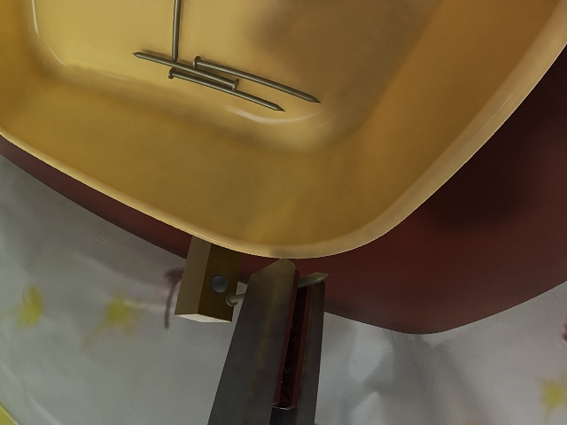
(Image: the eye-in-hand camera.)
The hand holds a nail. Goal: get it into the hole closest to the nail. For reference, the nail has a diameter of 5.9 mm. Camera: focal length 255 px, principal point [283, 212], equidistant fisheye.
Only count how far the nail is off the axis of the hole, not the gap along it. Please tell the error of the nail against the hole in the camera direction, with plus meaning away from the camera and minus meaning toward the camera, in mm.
-8 mm
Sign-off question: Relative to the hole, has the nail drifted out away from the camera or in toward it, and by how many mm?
In toward the camera, 8 mm
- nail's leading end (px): [231, 299]
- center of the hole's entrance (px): [219, 284]
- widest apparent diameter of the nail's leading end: 13 px
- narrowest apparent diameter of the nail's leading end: 12 px
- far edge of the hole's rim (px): [226, 282]
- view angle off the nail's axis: 26°
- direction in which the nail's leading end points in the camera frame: [-0.60, 0.38, 0.71]
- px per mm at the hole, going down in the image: 1.8
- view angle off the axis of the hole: 25°
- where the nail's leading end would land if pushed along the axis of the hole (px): [210, 303]
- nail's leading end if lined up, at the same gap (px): [241, 276]
